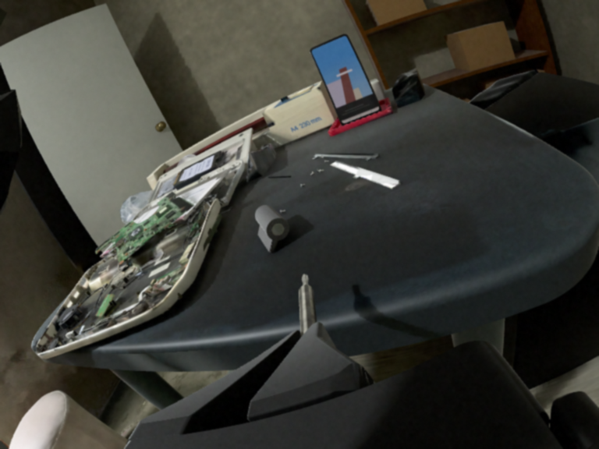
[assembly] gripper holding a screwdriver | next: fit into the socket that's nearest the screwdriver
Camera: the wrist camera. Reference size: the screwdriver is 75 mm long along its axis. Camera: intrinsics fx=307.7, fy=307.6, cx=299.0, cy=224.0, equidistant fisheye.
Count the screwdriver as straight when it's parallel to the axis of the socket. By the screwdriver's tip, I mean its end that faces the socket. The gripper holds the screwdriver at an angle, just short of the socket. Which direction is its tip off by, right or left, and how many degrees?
Right, 17.1 degrees
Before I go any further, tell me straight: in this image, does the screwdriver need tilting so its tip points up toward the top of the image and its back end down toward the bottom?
No
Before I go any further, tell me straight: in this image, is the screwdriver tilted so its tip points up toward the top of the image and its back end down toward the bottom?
Yes
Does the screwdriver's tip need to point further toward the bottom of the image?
Yes
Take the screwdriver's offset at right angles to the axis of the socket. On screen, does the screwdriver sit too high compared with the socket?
Yes
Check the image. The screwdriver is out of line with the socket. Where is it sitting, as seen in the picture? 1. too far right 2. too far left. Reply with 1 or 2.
2
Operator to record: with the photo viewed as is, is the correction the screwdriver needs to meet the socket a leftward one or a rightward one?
Rightward
